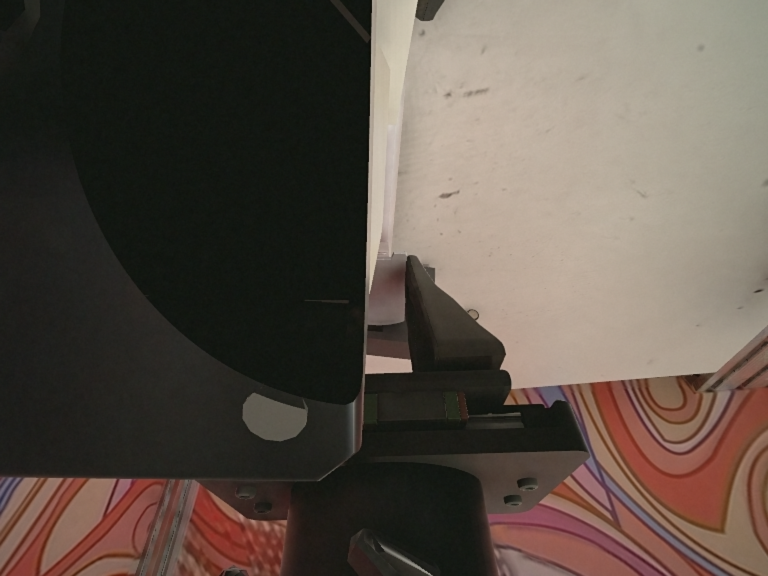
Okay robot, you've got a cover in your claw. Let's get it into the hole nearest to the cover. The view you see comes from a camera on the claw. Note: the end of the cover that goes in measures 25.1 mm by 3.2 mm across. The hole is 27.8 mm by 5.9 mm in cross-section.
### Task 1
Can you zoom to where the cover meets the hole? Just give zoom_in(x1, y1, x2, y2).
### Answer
zoom_in(310, 210, 460, 360)
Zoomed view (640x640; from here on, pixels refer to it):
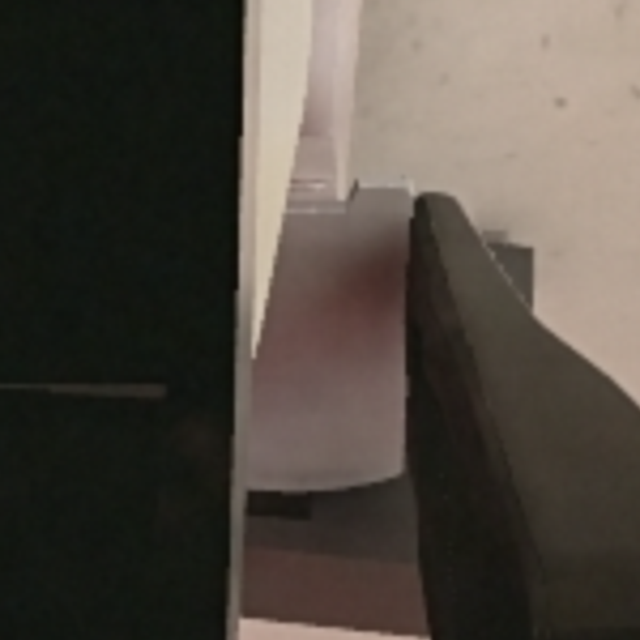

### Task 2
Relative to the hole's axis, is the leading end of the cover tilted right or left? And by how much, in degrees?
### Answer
right, 5 degrees

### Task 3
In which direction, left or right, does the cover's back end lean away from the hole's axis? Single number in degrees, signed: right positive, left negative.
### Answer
-5

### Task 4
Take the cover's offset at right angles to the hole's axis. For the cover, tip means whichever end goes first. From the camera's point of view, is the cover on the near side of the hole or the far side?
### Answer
The far side.

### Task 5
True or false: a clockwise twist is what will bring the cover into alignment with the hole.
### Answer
True

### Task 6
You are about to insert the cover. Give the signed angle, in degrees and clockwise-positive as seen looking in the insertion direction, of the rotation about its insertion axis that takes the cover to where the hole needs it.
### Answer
+8°

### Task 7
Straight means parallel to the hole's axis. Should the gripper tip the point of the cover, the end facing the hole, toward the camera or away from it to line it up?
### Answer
Away from it

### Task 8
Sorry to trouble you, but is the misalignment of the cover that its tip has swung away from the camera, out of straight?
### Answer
No
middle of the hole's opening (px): (213, 493)
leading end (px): (311, 483)
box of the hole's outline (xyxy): [113, 465, 313, 519]
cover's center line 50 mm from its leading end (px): (299, 252)
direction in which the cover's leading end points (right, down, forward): [0.02, 0.60, 0.80]
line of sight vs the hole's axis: 29 degrees
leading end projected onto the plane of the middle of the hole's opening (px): (310, 488)
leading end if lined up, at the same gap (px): (213, 488)
